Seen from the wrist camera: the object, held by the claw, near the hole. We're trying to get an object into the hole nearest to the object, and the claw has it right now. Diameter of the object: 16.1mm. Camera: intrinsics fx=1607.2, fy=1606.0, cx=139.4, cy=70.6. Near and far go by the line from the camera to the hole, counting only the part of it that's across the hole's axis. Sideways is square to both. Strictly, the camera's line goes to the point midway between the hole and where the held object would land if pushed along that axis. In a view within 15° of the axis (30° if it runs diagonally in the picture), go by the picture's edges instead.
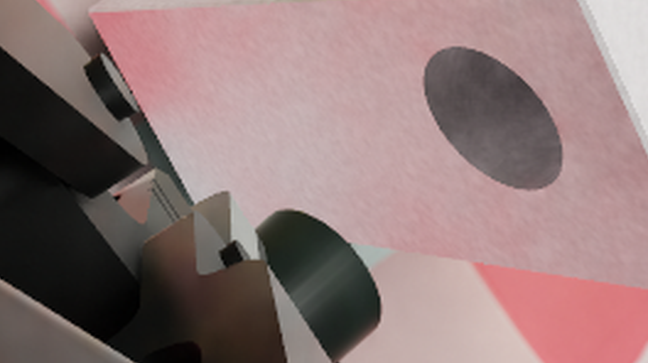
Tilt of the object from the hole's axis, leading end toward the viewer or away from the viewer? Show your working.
Leading end at (323, 271)
10 mm back along its center line: (259, 327)
If it were straight, that would be at (257, 329)
The difference has a component of 2.4 px toward the viewer
At about 3.82 px/mm, that's 2.4 / 3.82 = 0.6 mm
Its tail end leans asin(0.6 / 10) = 3° that way, so its leading end points away from the viewer
So: Away

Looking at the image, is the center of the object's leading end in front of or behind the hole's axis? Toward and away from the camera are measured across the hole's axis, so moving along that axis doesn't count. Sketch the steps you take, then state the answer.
Leading end at (323, 271), hole at (490, 119)
Gap along the axis ≈ 26.3 mm
Pushed straight in, it lands at (480, 131)
Its miss has a component of 15.3 px away from the viewer
Scale that way ≈ 5.02 px/mm
Offset = 15.3 / 5.02 = 3.0 mm
So: Behind
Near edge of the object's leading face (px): (352, 244)
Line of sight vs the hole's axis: 56 deg
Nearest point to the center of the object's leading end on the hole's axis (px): (331, 260)
